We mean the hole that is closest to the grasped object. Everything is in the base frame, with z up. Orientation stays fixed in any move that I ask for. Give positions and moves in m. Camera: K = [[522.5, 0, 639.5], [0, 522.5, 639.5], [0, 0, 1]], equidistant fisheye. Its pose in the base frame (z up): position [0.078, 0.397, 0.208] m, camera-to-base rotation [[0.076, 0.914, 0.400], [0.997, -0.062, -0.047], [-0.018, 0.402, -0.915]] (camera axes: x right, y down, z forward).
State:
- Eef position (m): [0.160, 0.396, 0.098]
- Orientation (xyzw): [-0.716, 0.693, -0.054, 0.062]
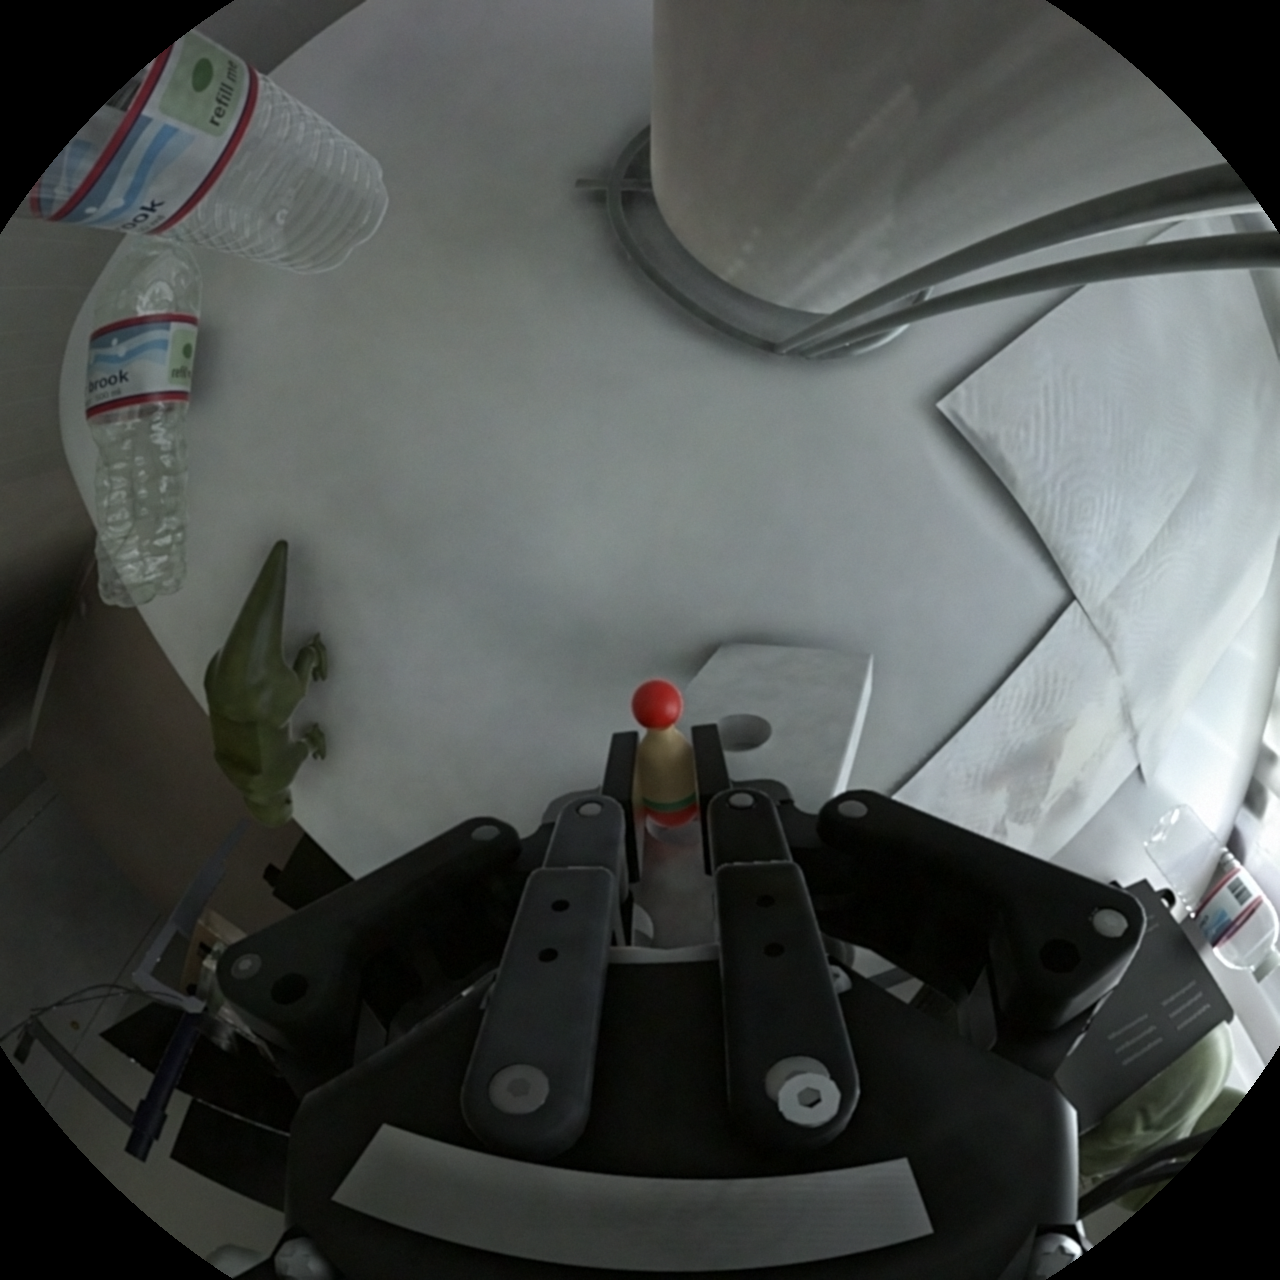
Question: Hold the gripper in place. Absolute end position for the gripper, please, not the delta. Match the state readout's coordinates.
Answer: [0.160, 0.396, 0.098]
